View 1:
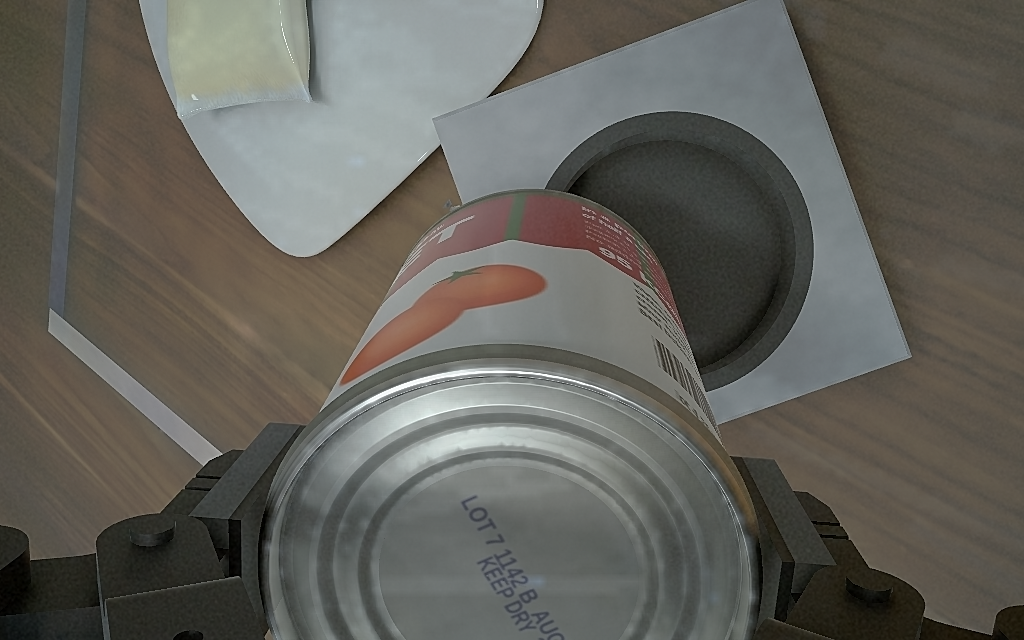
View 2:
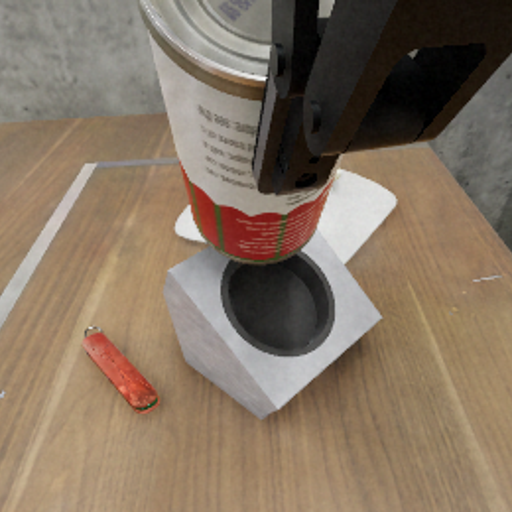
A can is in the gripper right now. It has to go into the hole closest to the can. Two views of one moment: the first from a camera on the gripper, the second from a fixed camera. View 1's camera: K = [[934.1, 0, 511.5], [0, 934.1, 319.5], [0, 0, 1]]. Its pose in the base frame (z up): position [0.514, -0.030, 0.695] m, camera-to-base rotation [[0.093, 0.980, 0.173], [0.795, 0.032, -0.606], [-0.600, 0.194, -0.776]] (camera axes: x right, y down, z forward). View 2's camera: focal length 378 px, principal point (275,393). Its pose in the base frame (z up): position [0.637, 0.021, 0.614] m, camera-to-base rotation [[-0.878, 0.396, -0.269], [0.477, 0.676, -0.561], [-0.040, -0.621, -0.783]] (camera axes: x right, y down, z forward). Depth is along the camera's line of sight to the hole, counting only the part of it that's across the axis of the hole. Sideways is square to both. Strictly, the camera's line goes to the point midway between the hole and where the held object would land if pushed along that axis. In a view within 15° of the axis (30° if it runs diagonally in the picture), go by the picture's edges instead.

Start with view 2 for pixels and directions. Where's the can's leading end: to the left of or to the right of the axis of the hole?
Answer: Left
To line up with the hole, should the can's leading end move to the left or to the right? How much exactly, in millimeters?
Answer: 41.4 mm right
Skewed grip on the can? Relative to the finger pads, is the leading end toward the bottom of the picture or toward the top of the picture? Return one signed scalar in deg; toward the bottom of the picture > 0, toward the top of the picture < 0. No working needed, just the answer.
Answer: 0
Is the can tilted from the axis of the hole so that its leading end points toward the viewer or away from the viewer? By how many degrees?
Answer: 15 degrees away
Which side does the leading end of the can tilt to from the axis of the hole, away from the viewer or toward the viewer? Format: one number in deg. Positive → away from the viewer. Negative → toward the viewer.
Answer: 15
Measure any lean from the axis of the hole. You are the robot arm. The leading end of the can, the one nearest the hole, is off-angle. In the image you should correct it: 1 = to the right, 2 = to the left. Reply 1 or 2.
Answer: 2
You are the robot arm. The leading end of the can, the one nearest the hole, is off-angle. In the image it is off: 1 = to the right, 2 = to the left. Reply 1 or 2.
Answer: 1
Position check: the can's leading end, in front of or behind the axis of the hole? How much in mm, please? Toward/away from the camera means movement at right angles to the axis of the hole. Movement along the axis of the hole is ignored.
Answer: 7.0 mm behind
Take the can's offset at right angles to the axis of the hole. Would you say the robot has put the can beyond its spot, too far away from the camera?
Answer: Yes
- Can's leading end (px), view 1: (531,329)
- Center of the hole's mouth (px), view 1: (670,254)
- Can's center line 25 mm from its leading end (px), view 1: (527,371)
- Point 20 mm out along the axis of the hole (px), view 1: (679,249)
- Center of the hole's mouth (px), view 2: (281,297)
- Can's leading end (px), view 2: (256,202)
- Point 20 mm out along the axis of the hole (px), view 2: (294,283)
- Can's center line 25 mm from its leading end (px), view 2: (258,170)
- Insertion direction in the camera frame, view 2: [-0.38, 0.19, 0.91]
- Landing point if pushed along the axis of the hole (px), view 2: (233,248)
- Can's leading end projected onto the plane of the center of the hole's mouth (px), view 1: (536,325)
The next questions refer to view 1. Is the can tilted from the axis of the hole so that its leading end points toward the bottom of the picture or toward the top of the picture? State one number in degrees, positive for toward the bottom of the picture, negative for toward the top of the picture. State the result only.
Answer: -19
